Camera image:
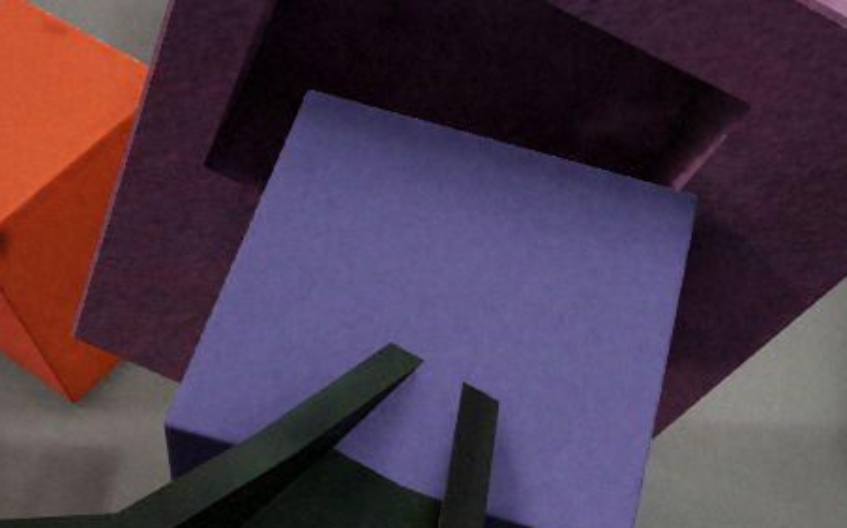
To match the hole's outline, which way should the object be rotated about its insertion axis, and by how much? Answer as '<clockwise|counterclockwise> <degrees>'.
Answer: clockwise 14
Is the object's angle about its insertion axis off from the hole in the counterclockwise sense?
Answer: Yes.
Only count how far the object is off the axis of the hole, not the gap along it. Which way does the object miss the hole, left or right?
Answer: right
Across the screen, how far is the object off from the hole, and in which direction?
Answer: 9 mm to the right
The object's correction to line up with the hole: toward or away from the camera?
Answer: Toward
